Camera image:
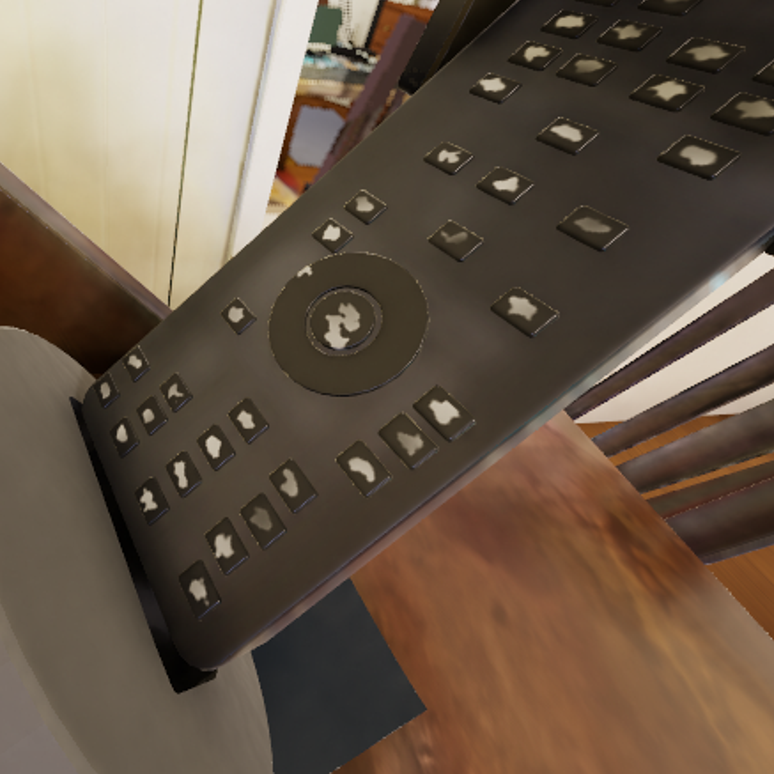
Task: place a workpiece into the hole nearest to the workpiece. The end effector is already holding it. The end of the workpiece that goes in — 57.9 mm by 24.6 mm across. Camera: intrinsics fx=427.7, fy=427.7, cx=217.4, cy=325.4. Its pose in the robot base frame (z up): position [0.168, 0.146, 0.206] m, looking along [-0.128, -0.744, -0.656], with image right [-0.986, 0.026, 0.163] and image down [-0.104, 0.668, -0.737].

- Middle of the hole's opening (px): [138, 522]
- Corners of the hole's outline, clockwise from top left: [67, 392], [120, 430], [223, 675], [172, 696]
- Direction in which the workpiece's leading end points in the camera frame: [-0.74, 0.66, 0.09]
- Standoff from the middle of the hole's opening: 3 mm
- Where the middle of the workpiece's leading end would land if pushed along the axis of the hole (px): [139, 525]
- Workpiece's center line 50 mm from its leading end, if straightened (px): [349, 380]
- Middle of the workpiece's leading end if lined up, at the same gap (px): [152, 512]
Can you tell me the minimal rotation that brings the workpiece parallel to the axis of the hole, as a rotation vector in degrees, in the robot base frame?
[5, -11, -1]
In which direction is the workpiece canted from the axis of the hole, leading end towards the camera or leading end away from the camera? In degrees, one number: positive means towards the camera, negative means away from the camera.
-11
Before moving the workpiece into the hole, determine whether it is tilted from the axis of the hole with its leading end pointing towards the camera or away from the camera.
Away
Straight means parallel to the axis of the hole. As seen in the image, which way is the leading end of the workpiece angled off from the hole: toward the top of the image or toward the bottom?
bottom
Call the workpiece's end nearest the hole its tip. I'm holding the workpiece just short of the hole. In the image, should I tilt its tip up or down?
Up
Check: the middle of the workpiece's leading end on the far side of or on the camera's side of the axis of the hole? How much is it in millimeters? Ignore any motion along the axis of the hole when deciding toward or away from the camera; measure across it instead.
Camera's side, 1 mm
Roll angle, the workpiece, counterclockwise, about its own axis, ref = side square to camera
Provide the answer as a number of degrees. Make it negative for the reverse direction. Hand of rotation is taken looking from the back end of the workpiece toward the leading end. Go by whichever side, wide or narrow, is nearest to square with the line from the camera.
-23
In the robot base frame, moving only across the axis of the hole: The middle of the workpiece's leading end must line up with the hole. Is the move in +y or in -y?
-y
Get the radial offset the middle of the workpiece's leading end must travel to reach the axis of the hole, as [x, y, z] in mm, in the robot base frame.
[0.2, -0.8, -0.3]
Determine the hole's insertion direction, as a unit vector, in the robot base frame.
[0.77, 0.39, -0.50]
